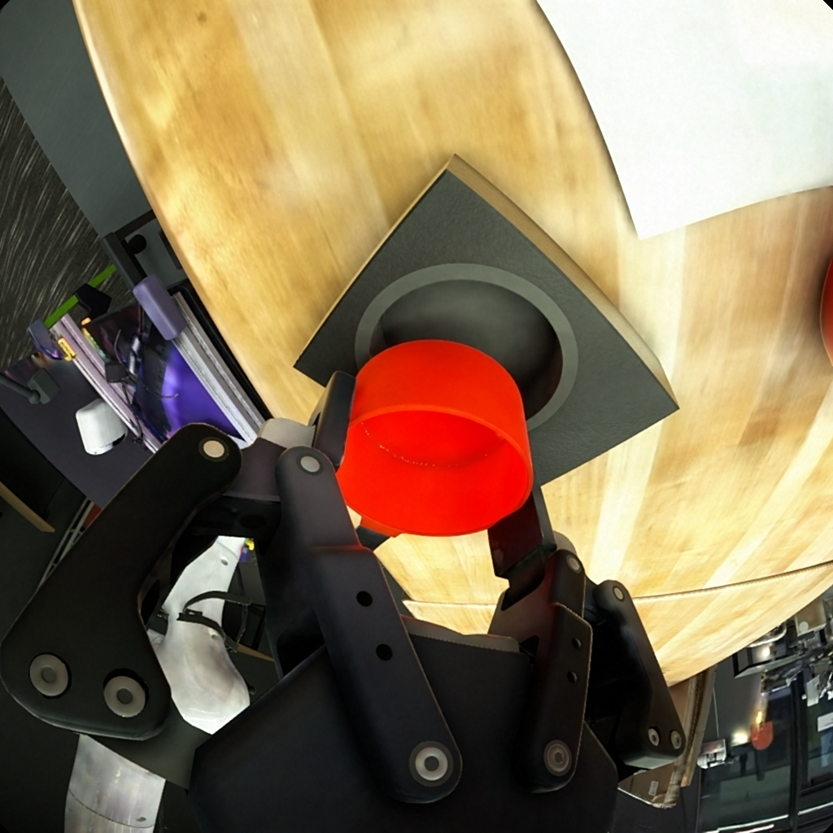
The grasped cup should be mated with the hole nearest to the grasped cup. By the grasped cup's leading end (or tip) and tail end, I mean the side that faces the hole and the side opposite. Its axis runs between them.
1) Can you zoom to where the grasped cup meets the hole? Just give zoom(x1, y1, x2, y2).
zoom(250, 150, 670, 570)
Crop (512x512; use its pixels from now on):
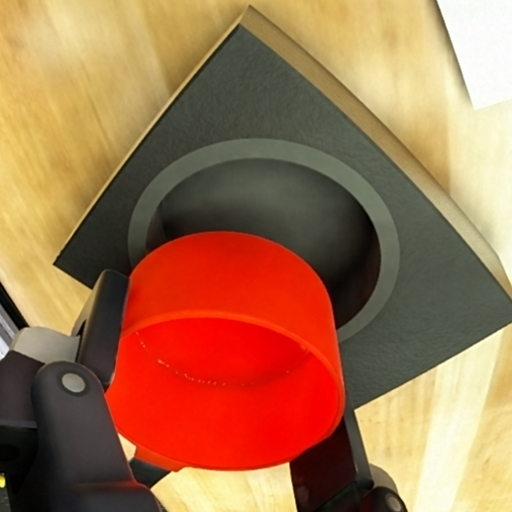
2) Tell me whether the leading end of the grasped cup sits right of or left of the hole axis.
left
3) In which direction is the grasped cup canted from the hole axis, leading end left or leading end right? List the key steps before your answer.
Leading end at (226, 316)
30 mm back along its center line: (216, 398)
If it were straight, that would be at (210, 401)
The difference has a component of 5.5 px right
At about 4.06 px/mm, that's 5.5 / 4.06 = 1.4 mm
Its tail end leans asin(1.4 / 30) = 3° that way, so its leading end points left
So: left
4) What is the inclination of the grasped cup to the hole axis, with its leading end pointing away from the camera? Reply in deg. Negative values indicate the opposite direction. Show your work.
Leading end at (226, 316)
30 mm back along its center line: (216, 398)
If it were straight, that would be at (210, 401)
The difference has a component of 3.0 px closer to the camera
At about 2.33 px/mm, that's 3.0 / 2.33 = 1.3 mm
Its tail end leans asin(1.3 / 30) = 2° that way, so its leading end points farther from the camera
So: 2
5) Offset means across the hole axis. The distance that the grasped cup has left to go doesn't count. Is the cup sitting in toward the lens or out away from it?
out
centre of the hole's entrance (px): (261, 266)
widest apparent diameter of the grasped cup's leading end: 205 px
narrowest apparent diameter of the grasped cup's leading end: 154 px
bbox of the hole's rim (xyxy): [145, 157, 380, 346]
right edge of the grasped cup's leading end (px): (327, 329)
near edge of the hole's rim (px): (279, 159)
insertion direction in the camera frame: [0.16, -0.71, 0.69]
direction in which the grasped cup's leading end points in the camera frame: [0.12, -0.68, 0.72]
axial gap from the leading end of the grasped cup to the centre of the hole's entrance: 5.9 mm
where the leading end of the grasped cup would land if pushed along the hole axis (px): (229, 302)
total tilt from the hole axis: 4°
